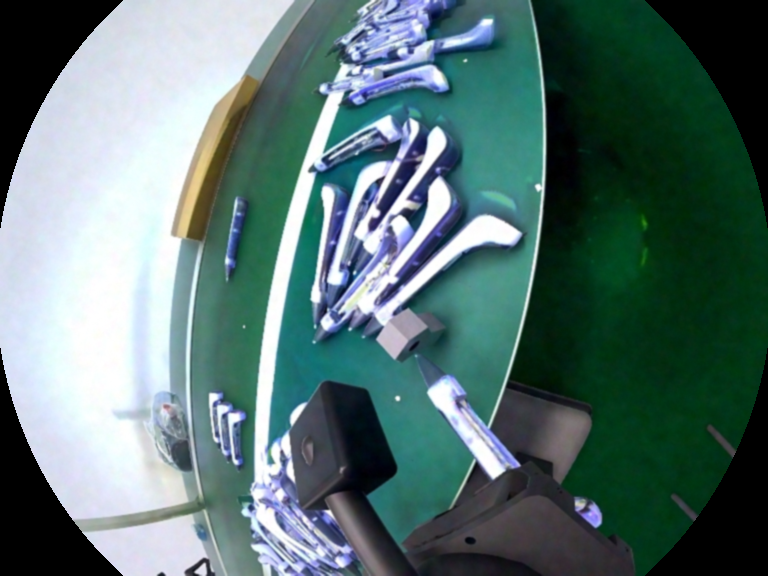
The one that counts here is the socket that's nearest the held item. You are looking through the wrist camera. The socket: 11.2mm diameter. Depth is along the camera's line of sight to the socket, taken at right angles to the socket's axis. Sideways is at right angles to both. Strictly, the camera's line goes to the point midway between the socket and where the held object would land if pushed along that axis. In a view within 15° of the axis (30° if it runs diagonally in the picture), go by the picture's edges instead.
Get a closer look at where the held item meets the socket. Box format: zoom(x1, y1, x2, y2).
zoom(360, 300, 460, 400)
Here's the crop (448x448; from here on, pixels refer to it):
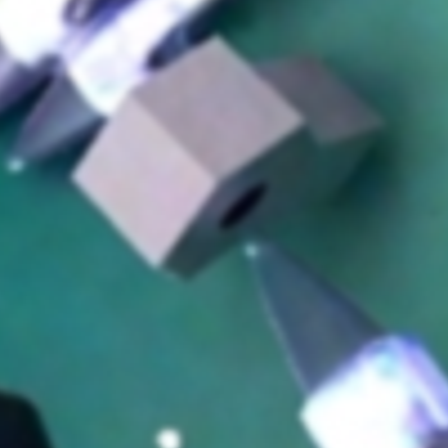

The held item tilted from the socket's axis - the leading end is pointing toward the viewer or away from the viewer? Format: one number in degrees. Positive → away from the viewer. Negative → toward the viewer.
12

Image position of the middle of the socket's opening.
(243, 206)

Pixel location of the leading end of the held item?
(247, 230)

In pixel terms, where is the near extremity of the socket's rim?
(237, 199)

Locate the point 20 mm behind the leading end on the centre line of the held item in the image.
(314, 314)

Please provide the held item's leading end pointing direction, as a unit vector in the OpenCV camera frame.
[-0.50, -0.57, 0.65]

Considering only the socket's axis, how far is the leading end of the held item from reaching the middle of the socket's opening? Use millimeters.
3.6 mm

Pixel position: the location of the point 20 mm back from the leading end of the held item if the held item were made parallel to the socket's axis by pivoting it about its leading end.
(327, 312)

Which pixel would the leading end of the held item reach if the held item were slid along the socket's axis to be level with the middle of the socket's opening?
(233, 216)
